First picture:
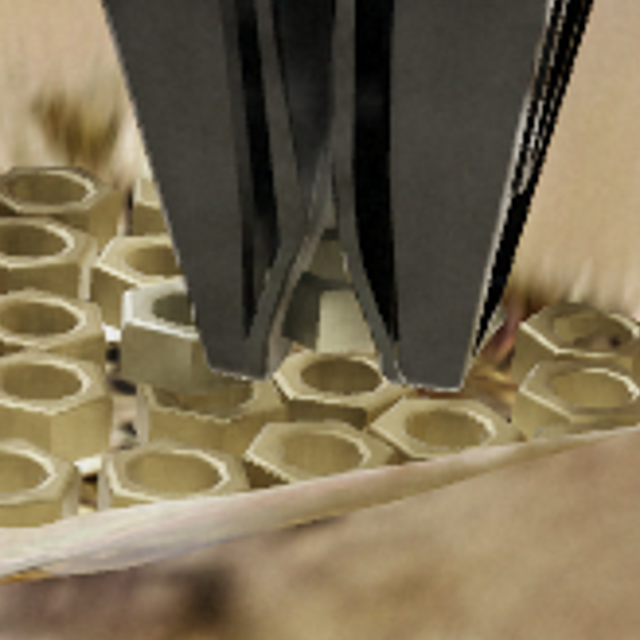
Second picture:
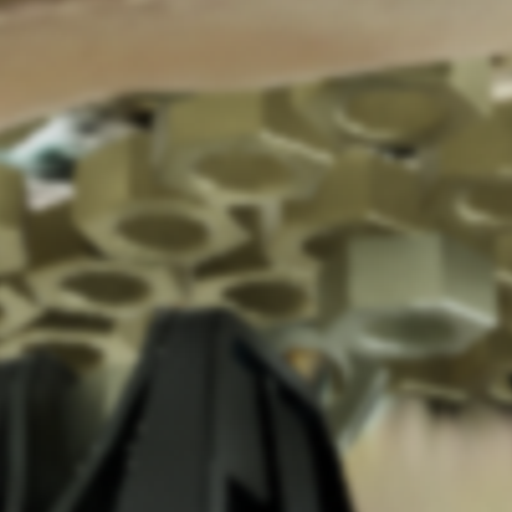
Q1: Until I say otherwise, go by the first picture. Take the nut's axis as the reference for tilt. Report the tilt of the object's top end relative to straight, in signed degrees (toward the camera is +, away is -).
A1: +3°
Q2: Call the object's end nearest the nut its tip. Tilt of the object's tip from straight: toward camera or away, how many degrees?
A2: Away, 3°
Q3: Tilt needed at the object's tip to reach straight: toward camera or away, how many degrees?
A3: Toward, 3°
